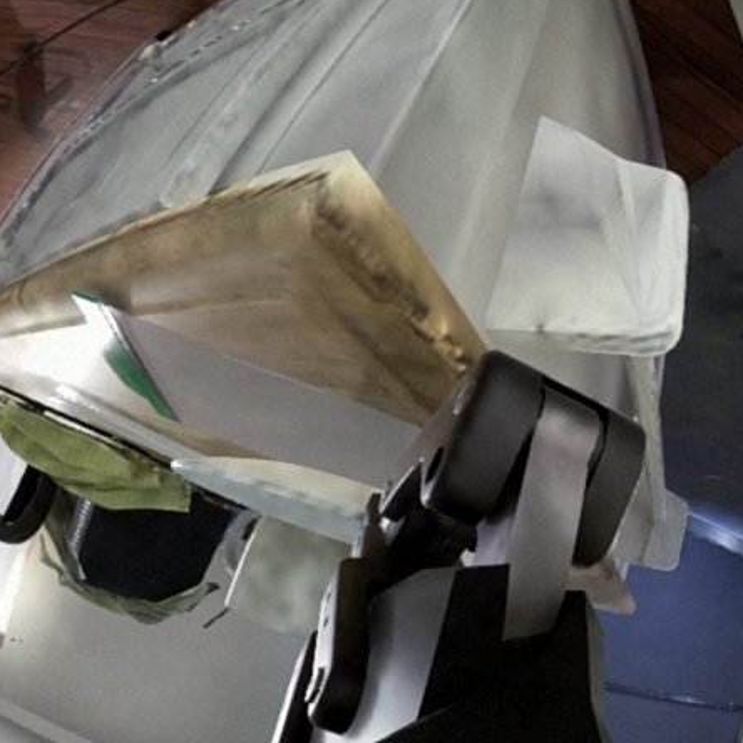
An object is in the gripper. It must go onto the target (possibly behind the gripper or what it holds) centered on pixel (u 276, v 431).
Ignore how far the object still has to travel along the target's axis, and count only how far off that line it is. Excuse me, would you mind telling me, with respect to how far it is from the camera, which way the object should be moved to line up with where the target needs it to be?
Nearer the camera
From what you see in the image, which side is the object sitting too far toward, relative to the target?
The right
